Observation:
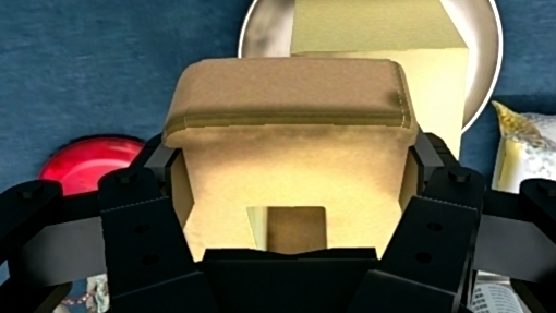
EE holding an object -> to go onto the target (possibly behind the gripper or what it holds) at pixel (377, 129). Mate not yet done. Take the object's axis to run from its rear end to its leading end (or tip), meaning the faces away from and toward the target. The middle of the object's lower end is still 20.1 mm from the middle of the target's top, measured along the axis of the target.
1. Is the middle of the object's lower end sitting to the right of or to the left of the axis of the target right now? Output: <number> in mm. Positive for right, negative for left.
-33.8
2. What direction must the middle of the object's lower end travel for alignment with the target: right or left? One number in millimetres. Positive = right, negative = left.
33.8
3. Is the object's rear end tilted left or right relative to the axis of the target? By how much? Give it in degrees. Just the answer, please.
left, 1 degree
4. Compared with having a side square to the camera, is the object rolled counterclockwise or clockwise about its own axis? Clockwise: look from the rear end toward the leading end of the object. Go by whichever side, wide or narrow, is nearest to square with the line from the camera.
counterclockwise
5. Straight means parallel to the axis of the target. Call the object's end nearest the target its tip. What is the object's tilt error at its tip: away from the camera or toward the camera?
The tip is off by 13° toward the camera.
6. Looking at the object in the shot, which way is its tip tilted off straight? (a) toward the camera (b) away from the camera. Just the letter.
a
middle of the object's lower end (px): (294, 166)
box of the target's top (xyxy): [290, 52, 475, 196]
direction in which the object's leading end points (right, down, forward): [-0.02, -0.60, 0.80]
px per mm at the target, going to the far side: 2.1
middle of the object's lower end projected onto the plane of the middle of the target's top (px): (295, 135)
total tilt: 13 degrees
